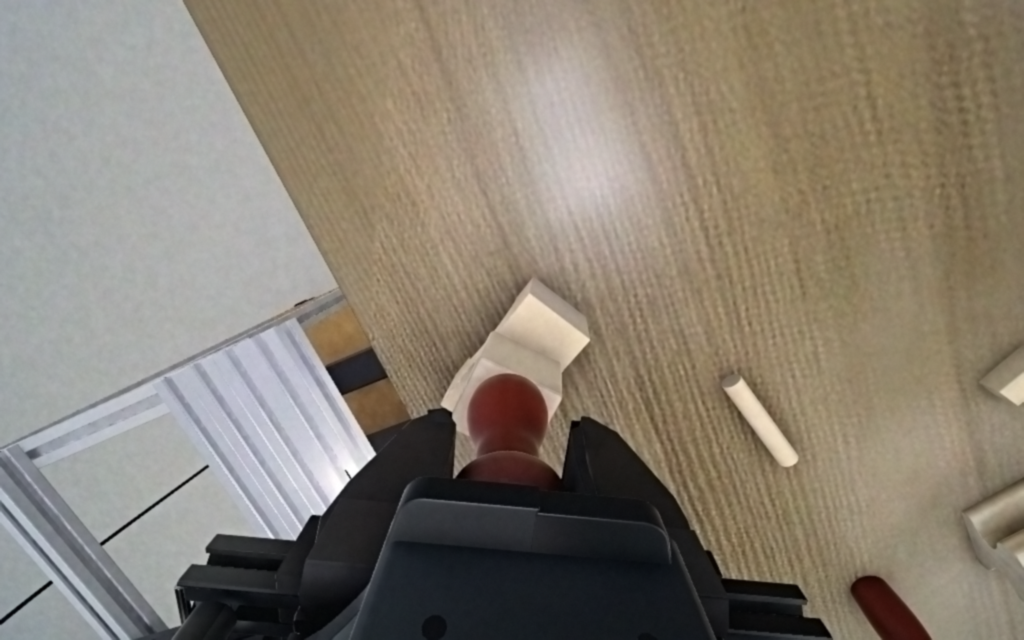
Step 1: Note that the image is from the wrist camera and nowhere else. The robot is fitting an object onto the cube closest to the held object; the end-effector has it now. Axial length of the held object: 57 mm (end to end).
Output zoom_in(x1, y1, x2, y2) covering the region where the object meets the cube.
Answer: zoom_in(420, 270, 640, 490)
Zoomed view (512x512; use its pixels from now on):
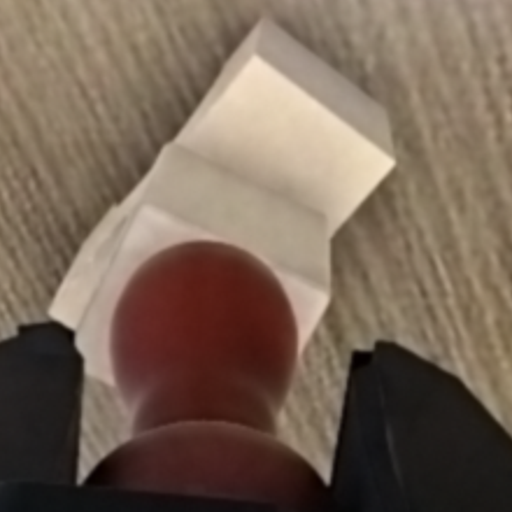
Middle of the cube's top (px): (195, 333)
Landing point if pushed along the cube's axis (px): (205, 306)
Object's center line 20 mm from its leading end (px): (203, 399)
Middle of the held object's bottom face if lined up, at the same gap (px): (192, 344)
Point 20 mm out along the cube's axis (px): (176, 413)
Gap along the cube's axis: 3 mm
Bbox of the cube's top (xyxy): [58, 202, 338, 454]
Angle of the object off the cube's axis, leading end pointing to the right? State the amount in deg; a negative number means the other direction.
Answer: -6
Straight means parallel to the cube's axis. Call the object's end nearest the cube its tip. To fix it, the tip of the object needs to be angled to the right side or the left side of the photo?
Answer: It needs to be angled to the right side.
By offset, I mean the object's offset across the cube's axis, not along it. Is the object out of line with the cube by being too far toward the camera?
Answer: Yes
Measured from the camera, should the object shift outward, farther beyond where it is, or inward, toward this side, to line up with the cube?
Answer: Outward
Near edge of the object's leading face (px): (221, 238)
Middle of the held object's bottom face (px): (203, 316)
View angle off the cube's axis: 30 degrees
